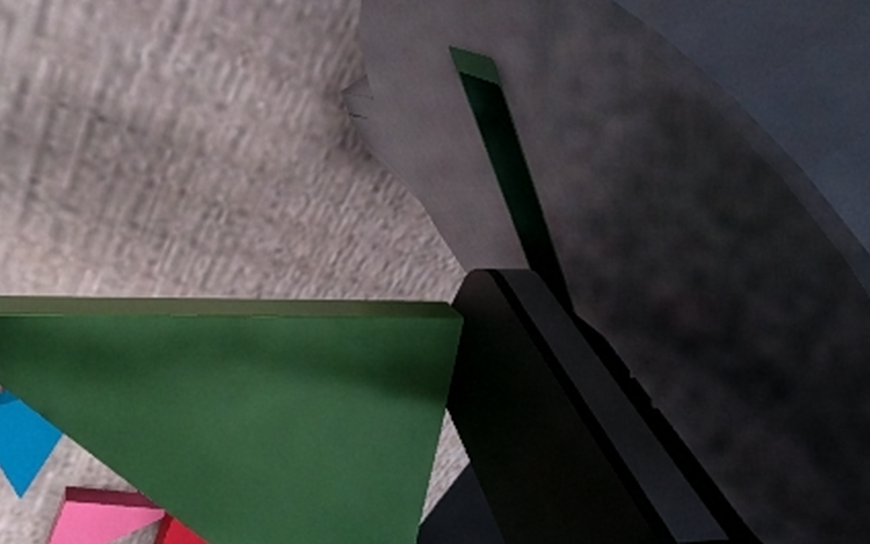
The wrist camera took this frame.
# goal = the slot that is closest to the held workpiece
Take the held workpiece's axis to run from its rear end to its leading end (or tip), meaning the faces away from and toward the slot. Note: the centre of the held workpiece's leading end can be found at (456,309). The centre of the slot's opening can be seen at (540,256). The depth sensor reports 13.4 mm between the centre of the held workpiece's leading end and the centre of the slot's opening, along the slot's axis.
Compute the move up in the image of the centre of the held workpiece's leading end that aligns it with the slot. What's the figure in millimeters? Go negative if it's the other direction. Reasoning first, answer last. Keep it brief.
Leading end at (456,309), slot at (540,256)
Gap along the axis ≈ 13.4 mm
Pushed straight in, it lands at (540,258)
Its miss has a component of 1.1 px down in the image
Scale that way ≈ 7.45 px/mm
Offset = 1.1 / 7.45 = 0.1 mm
=> 0.1

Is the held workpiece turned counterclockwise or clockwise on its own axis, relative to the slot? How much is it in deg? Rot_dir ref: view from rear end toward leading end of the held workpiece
counterclockwise, 10 degrees

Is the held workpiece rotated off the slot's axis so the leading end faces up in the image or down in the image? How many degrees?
up, 7 degrees

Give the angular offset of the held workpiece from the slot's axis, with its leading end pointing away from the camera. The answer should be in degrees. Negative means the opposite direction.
-4

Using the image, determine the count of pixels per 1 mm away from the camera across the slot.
2.4

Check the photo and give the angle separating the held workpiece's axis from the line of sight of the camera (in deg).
85 degrees

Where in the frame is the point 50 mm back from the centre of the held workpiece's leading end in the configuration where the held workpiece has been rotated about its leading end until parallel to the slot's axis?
(170,485)
